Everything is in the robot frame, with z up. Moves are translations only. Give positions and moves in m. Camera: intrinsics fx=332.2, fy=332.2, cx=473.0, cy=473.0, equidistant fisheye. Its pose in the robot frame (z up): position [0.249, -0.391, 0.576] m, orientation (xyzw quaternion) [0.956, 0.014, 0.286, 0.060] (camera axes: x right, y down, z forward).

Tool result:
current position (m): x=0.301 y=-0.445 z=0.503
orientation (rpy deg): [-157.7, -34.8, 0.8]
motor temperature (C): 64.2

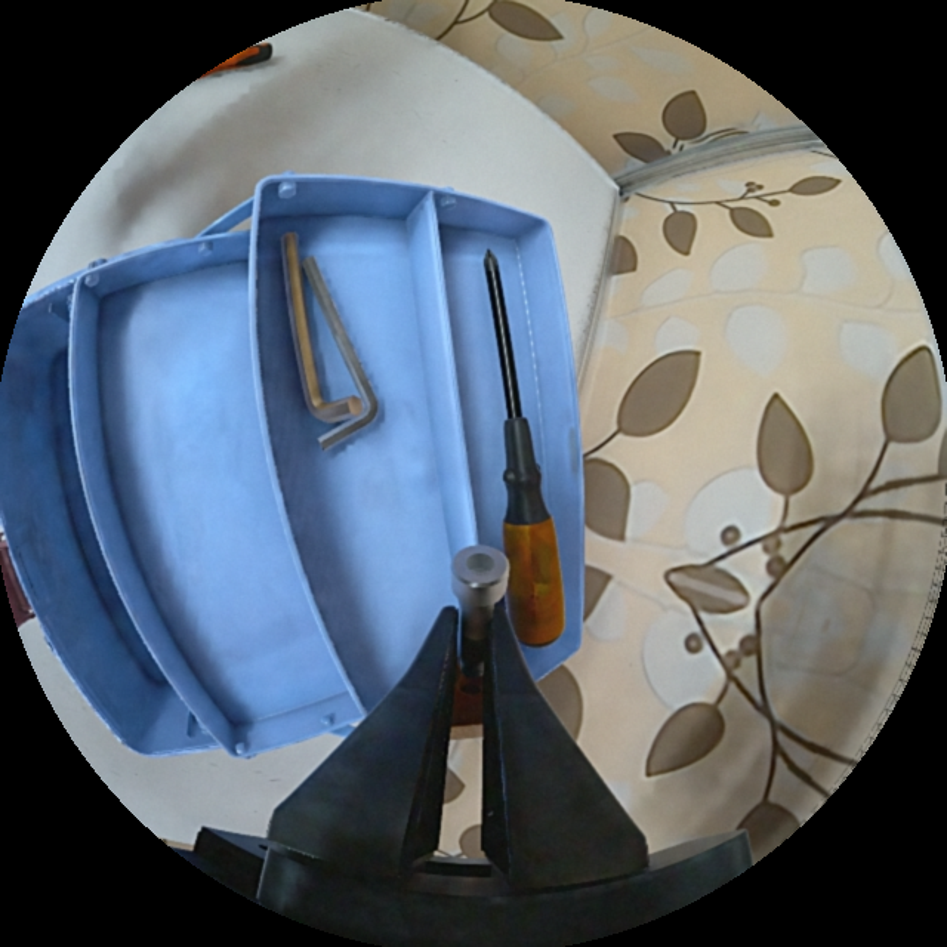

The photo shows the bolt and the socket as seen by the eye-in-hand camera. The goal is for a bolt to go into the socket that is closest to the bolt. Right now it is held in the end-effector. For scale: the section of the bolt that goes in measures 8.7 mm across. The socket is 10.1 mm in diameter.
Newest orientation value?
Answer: [-157.7, -34.8, 0.8]
